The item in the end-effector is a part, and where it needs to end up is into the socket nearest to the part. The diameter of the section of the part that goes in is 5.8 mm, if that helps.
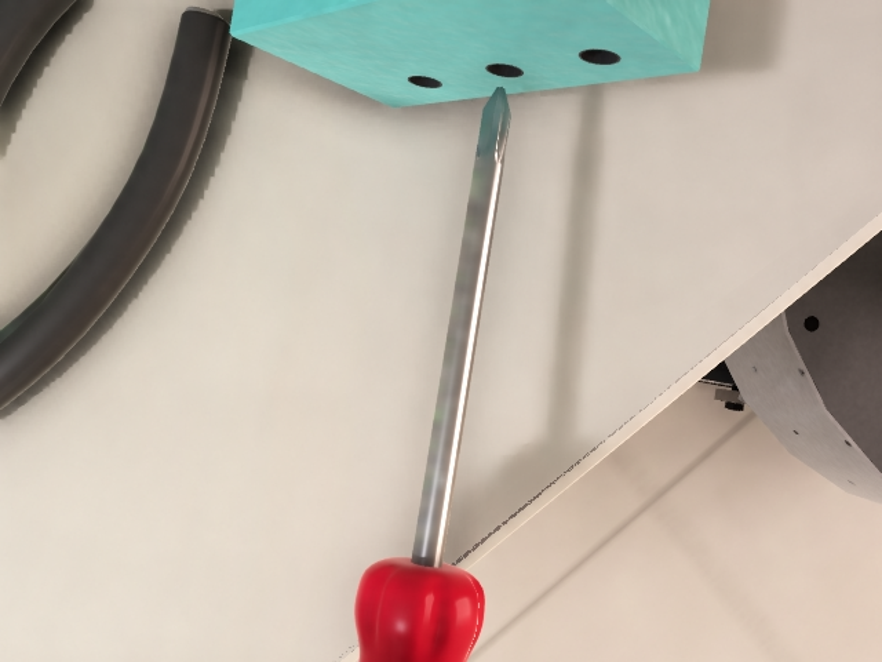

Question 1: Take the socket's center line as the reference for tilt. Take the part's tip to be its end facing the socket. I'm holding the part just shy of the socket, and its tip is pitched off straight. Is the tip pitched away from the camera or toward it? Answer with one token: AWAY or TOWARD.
AWAY

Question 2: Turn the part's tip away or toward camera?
toward

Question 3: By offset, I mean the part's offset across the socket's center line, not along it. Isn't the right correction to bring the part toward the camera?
No
